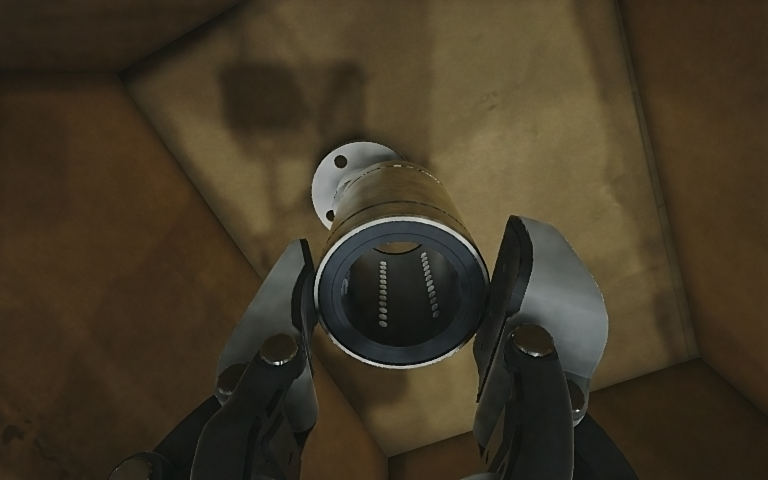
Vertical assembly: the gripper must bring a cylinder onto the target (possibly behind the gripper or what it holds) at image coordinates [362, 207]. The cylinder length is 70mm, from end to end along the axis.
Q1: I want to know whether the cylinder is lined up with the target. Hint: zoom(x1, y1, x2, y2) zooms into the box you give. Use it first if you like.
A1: zoom(240, 110, 480, 350)
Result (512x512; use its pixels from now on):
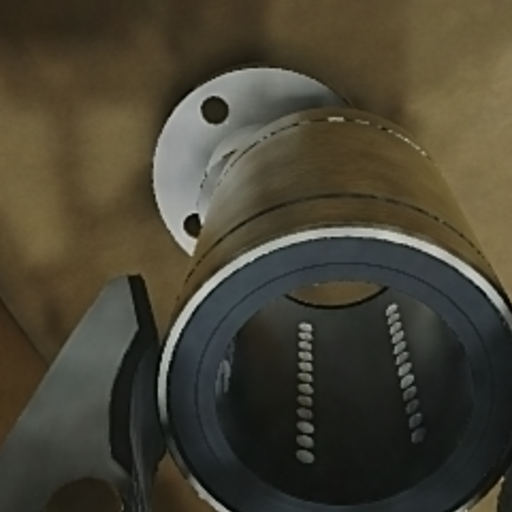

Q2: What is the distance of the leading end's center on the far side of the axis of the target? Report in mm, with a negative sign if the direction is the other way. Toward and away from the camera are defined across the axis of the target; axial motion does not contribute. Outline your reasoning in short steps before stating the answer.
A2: Leading end at (331, 228), target at (261, 208)
Gap along the axis ≈ 10.2 mm
Pushed straight on, it lands at (329, 212)
Its miss has a component of 1.4 px to the far side
Scale that way ≈ 4.28 px/mm
Offset = 1.4 / 4.28 = 0.3 mm
Answer: +0.3

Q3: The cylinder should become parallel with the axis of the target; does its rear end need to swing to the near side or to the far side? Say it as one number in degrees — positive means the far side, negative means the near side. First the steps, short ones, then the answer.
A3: If it were straight, the cylinder would be seen about 20° from end-on
It's seen about 20° from end-on
Its rear end leans 20 - 20 = 0°
Answer: 0
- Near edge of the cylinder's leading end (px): (337, 106)
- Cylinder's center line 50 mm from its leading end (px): (339, 335)
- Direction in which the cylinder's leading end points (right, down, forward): [0.00, -0.39, 0.92]
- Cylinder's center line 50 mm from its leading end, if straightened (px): (339, 339)
